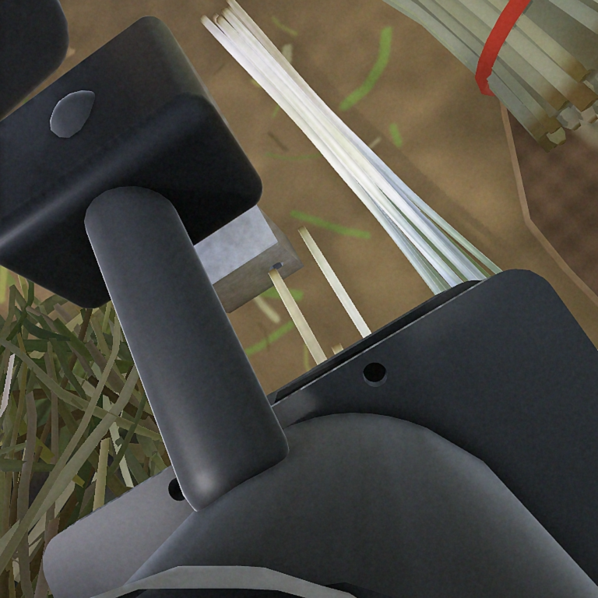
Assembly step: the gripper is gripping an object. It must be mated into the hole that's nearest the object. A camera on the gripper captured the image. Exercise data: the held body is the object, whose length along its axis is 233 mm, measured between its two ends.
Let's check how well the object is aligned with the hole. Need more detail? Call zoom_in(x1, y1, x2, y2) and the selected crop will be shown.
zoom_in(220, 230, 320, 330)
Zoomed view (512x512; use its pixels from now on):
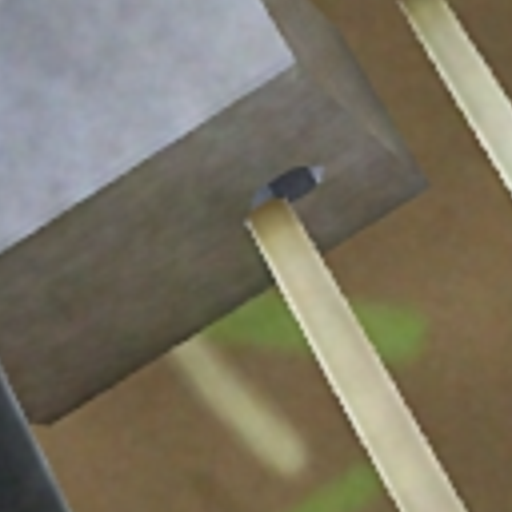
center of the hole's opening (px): (287, 188)
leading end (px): (265, 209)
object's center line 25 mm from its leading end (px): (403, 448)
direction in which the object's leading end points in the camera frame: [-0.49, -0.84, 0.24]
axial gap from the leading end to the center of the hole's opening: 2.3 mm
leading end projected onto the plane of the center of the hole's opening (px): (253, 188)
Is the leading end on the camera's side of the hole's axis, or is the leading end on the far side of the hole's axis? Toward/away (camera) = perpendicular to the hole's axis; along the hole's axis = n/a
camera's side
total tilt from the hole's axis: 0.9°
